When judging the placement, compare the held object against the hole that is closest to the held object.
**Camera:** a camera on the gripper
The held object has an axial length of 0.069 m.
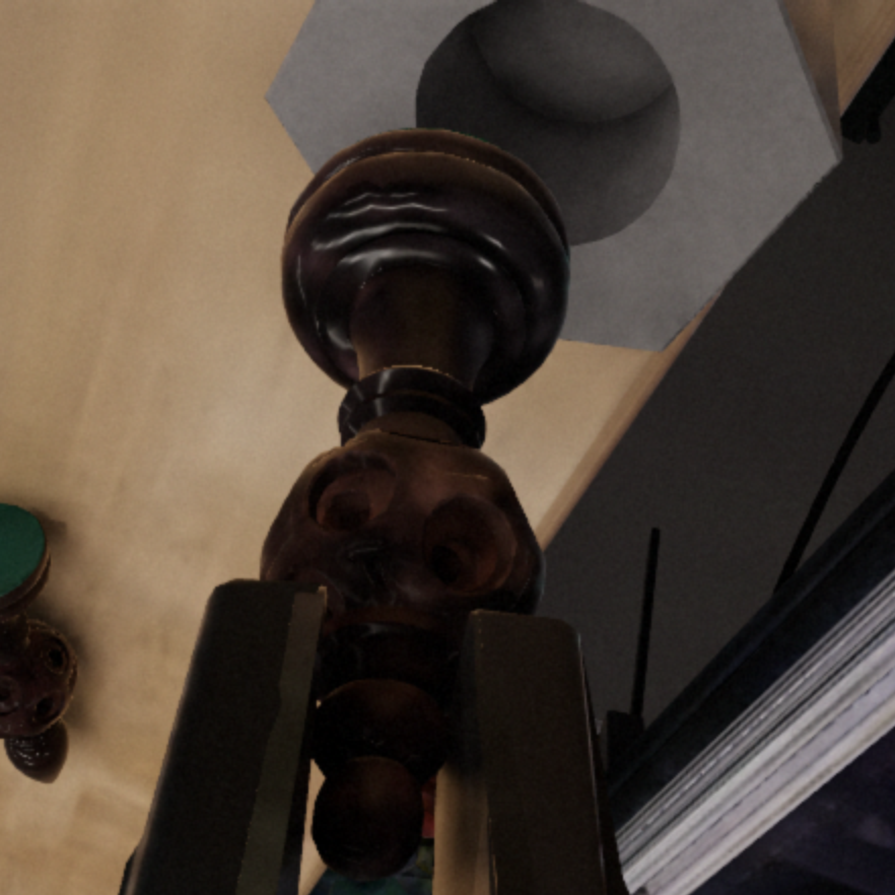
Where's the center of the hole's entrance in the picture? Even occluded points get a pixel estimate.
(545, 129)
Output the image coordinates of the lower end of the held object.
(428, 251)
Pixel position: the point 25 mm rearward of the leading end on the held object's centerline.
(413, 409)
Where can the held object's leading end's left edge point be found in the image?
(290, 212)
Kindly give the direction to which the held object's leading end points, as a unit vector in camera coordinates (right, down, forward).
[0.02, -0.68, 0.73]
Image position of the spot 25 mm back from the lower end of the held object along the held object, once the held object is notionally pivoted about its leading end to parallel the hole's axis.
(368, 400)
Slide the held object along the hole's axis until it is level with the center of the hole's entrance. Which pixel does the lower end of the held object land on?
(482, 118)
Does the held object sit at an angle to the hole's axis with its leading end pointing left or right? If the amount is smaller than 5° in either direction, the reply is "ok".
Left
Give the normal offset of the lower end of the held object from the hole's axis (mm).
7.6
